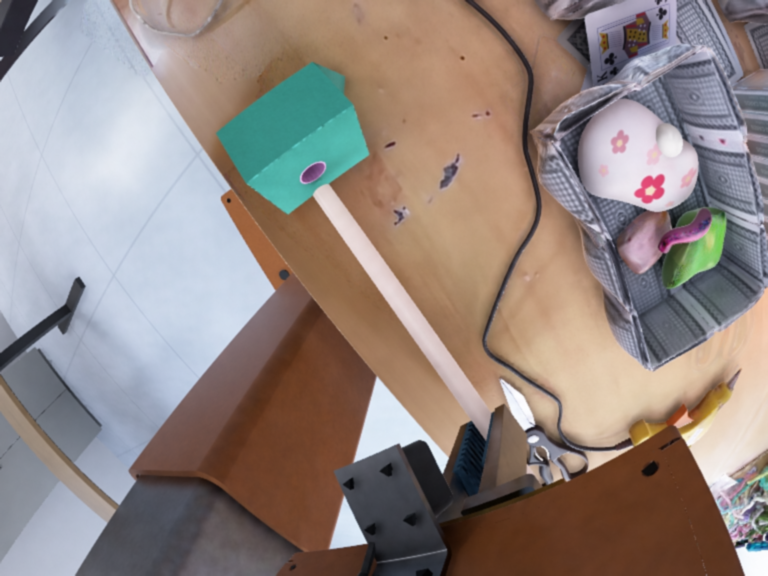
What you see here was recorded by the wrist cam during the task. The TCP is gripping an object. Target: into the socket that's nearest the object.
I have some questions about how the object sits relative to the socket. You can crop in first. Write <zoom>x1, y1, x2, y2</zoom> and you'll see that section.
<zoom>280, 130, 380, 230</zoom>
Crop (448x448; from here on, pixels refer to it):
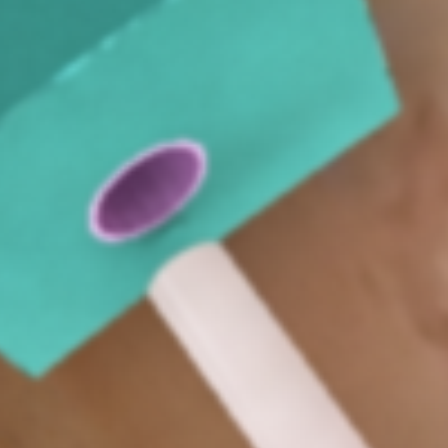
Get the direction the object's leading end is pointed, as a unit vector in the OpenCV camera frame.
[-0.57, -0.81, 0.14]
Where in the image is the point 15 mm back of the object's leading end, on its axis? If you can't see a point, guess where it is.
(250, 361)
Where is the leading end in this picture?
(185, 271)
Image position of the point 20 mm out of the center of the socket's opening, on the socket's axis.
(237, 312)
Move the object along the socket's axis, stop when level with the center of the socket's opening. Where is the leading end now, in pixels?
(151, 224)
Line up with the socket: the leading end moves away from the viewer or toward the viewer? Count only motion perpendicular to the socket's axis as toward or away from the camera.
toward
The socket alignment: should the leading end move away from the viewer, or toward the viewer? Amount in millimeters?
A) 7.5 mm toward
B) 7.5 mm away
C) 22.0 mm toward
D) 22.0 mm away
A
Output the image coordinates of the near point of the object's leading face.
(173, 255)
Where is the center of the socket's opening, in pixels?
(148, 191)
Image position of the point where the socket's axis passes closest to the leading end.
(183, 239)
